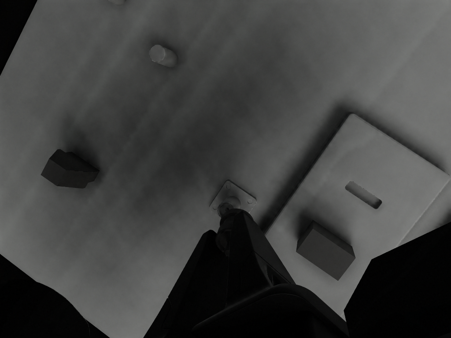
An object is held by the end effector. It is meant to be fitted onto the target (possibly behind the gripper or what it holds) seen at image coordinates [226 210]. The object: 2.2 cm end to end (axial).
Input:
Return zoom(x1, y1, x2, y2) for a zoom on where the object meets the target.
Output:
zoom(180, 180, 280, 280)
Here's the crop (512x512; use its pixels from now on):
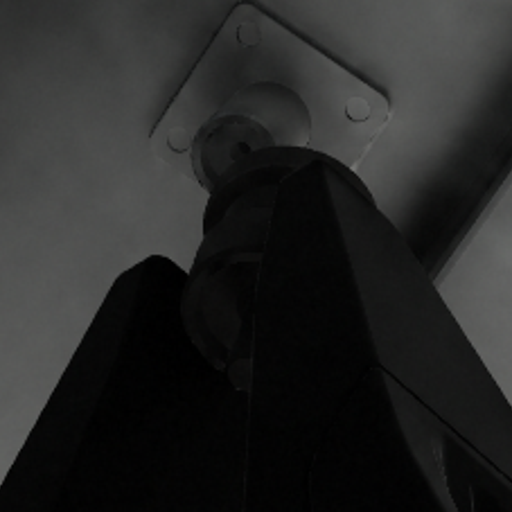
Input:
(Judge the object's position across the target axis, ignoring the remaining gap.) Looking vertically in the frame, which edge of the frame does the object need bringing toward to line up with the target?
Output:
The top edge
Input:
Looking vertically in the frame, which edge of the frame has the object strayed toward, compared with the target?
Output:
The bottom edge
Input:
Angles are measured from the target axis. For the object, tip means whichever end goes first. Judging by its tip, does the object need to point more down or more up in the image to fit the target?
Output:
down
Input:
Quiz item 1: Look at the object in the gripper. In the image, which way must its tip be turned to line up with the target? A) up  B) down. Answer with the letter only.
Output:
B
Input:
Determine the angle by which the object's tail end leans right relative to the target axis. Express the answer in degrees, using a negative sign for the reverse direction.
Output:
0
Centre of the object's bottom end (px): (294, 217)
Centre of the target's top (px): (235, 158)
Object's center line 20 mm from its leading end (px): (252, 358)
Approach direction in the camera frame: [0.20, -0.11, 0.97]
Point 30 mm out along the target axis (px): (154, 242)
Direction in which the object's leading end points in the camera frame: [0.19, -0.43, 0.88]
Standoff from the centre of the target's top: 5.4 mm
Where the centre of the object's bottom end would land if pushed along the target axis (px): (305, 203)
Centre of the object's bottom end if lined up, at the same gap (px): (222, 171)
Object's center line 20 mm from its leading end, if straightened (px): (248, 279)
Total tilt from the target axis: 19 degrees
